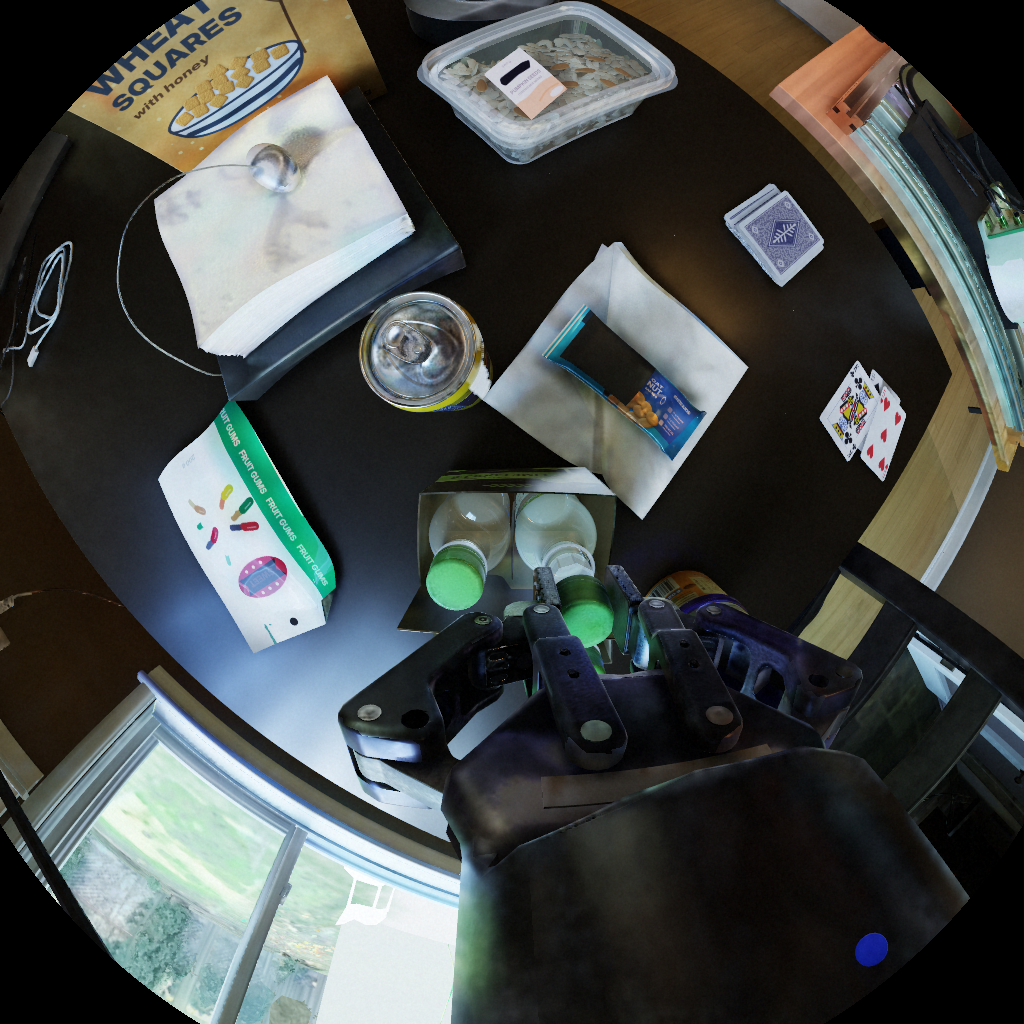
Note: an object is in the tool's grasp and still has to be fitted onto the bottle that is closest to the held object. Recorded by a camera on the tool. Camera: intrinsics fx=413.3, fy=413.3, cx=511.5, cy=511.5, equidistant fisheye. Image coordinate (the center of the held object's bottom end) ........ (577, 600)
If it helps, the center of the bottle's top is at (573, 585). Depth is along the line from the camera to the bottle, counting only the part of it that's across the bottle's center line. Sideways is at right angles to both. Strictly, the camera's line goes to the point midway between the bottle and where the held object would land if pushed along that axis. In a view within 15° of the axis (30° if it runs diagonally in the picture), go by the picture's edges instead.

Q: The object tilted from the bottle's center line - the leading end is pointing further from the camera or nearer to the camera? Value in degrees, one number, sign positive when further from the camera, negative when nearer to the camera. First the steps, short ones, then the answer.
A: If it were straight, the object would be seen about 28° from end-on
It's seen about 36° from end-on
Its back end leans 36 - 28 = 8° further from the camera, so its leading end points nearer to the camera
Answer: -8
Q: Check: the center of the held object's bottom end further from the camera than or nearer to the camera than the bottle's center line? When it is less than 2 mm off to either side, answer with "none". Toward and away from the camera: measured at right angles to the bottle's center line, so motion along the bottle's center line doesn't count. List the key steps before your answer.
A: Leading end at (577, 600), bottle at (573, 585)
Gap along the axis ≈ 8.6 mm
Pushed straight on, it lands at (574, 591)
Its miss has a component of 6.4 px further from the camera
Scale that way ≈ 2.03 px/mm
Offset = 6.4 / 2.03 = 3.2 mm
Answer: further
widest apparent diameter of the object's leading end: 61 px
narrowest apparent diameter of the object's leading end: 49 px
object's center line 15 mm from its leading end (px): (583, 622)
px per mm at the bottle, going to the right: 2.3
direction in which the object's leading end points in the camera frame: [-0.01, -0.39, 0.92]
